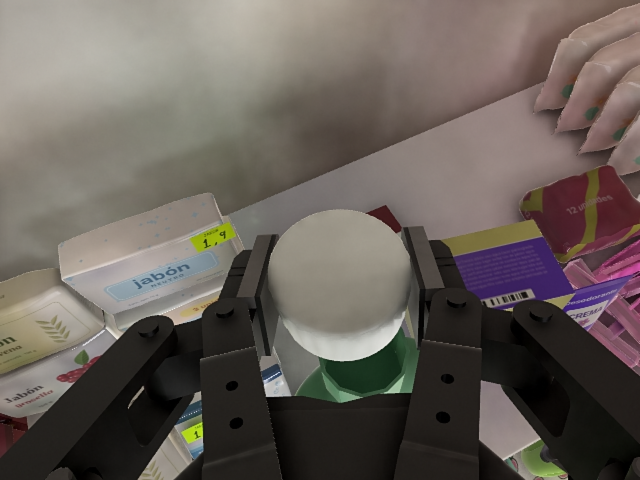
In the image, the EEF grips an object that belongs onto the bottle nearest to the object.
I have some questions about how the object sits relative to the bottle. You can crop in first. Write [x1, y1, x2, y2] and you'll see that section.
[250, 210, 490, 450]
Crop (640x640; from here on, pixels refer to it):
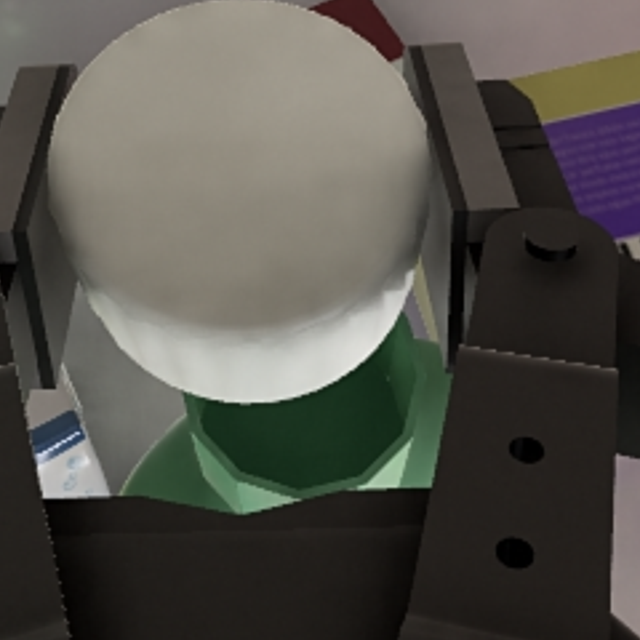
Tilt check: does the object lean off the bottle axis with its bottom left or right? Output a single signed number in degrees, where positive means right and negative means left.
0
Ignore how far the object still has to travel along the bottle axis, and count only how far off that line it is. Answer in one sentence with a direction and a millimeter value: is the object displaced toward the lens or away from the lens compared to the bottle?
It is displaced 6.9 mm away from the lens.
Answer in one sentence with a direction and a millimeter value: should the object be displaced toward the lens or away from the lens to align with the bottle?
It should be displaced 6.9 mm toward the lens.
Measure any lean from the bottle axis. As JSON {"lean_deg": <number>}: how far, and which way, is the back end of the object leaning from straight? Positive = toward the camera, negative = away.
{"lean_deg": 7}
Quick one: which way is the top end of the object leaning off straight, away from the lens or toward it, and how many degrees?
Toward the lens, 7°
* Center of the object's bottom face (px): (247, 246)
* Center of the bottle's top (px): (301, 373)
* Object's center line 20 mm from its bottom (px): (242, 197)
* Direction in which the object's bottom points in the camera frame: [0.08, 0.41, 0.91]
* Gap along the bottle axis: 33.2 mm
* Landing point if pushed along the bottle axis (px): (256, 332)
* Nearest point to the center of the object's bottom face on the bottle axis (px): (300, 293)
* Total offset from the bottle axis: 9.5 mm
